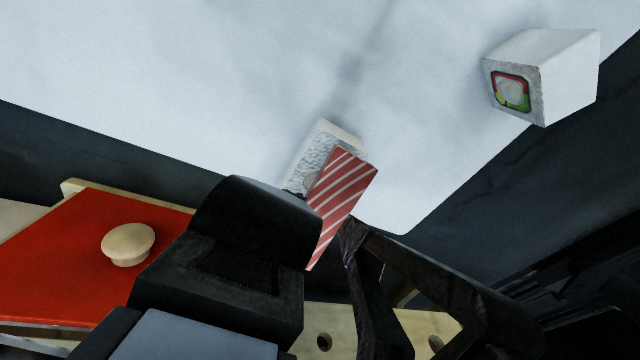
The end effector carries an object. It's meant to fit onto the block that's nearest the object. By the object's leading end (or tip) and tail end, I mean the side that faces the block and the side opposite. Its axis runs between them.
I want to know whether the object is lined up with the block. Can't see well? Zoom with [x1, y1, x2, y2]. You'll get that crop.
[230, 50, 450, 270]
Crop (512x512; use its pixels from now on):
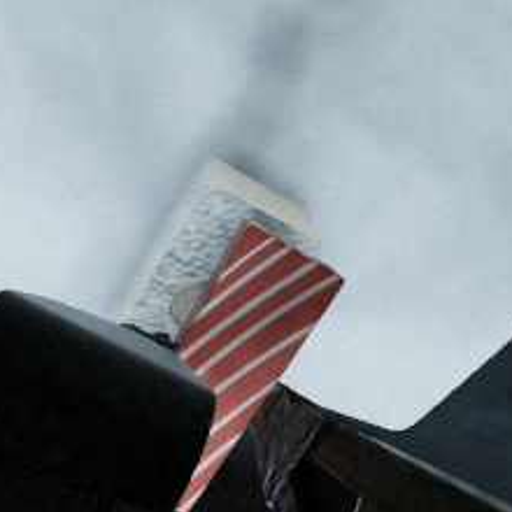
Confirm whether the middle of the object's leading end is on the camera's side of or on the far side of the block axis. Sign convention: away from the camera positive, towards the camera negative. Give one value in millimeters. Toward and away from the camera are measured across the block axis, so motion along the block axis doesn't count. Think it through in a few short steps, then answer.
Leading end at (212,366), block at (200,311)
Gap along the axis ≈ 21.8 mm
Pushed straight on, it lands at (209,315)
Its miss has a component of 4.6 px away from the camera
Scale that way ≈ 2.66 px/mm
Offset = 4.6 / 2.66 = 1.7 mm
Final answer: 1.7
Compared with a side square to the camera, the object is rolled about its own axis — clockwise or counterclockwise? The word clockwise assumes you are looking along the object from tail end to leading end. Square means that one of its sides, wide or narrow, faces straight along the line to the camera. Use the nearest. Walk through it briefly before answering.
Across its leading end, its midline runs from (169,345) to (254,386)
Square to the camera, that would run from (164,371) to (260,362)
So it's rolled about 34° clockwise
Final answer: Clockwise
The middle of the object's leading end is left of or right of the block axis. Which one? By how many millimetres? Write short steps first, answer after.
Leading end at (212,366), block at (200,311)
Gap along the axis ≈ 21.8 mm
Pushed straight on, it lands at (209,315)
Its miss has a component of 8.5 px right
Scale that way ≈ 3.36 px/mm
Offset = 8.5 / 3.36 = 2.5 mm
Final answer: 2.5 mm right
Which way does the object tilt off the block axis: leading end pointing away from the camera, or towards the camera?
Away
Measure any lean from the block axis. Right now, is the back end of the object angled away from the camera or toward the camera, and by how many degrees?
Toward the camera, 16 degrees
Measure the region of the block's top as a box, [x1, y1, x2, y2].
[95, 180, 325, 403]
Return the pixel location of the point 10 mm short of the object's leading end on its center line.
(214,386)
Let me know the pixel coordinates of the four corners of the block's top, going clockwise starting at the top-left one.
(204,180), (325,246), (197,403), (95,365)
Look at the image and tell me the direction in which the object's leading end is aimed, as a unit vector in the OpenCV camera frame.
[-0.04, -0.34, 0.94]
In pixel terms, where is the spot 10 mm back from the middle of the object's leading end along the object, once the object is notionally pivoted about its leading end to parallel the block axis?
(214,395)
